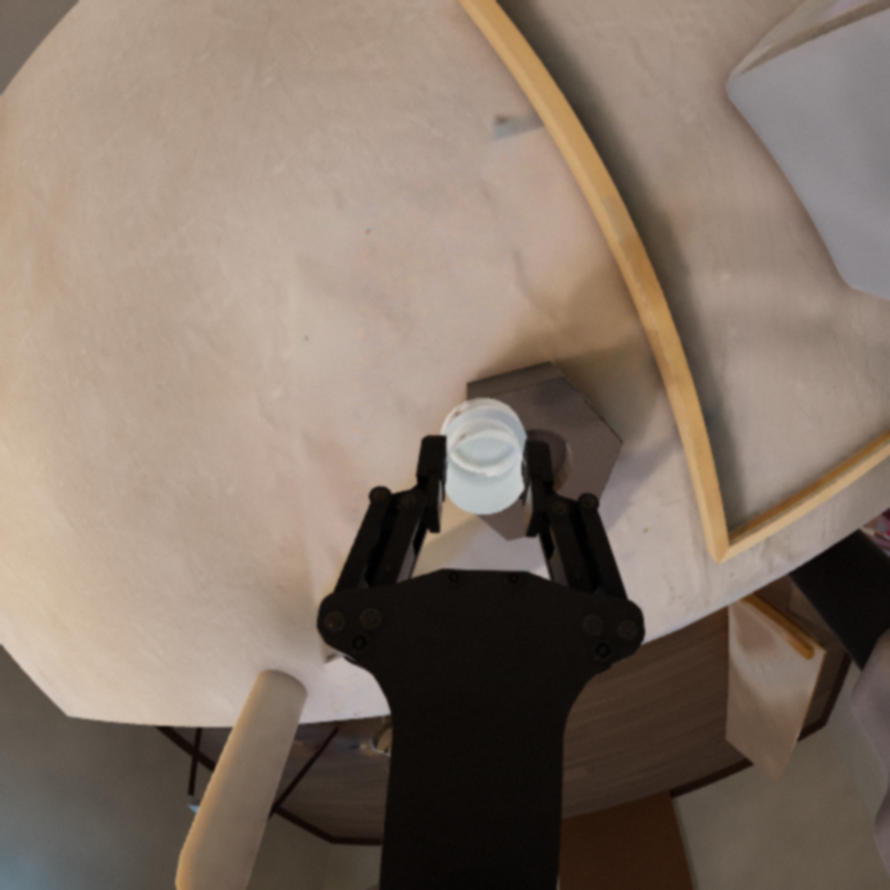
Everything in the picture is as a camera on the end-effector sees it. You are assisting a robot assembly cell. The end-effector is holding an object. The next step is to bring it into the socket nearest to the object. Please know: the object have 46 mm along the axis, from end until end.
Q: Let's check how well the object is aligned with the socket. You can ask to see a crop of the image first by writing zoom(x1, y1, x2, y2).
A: zoom(310, 250, 600, 540)
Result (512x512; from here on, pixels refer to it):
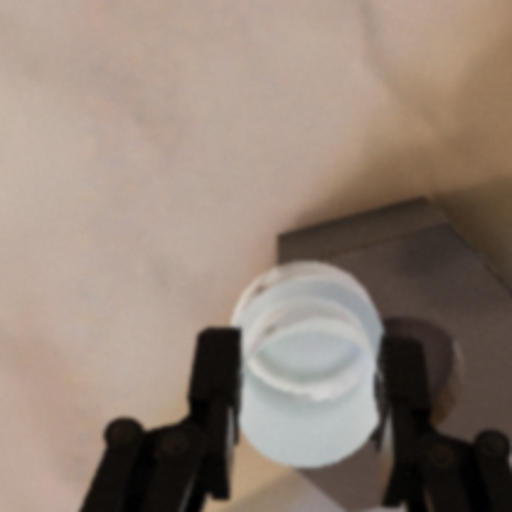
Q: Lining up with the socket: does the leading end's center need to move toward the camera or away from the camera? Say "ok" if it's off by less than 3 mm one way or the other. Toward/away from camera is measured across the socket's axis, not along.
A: away
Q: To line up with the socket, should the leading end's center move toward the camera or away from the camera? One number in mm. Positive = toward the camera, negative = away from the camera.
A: -34.0
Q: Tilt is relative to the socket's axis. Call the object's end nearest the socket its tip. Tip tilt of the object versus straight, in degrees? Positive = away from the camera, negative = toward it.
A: +3°
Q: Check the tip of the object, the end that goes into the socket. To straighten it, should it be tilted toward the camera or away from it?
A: Toward the camera
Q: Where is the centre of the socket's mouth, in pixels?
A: (397, 381)
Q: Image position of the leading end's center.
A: (304, 331)
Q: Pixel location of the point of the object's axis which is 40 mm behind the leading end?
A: (307, 393)
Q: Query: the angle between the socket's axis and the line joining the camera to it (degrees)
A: 27 degrees
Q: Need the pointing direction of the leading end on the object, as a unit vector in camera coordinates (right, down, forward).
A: [0.06, -0.33, 0.94]
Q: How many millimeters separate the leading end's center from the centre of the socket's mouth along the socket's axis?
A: 29.7 mm
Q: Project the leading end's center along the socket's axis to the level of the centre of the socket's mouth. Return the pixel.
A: (301, 294)
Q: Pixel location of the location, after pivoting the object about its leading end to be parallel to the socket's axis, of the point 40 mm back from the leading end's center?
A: (308, 403)
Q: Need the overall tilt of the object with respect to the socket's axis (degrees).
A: 3 degrees
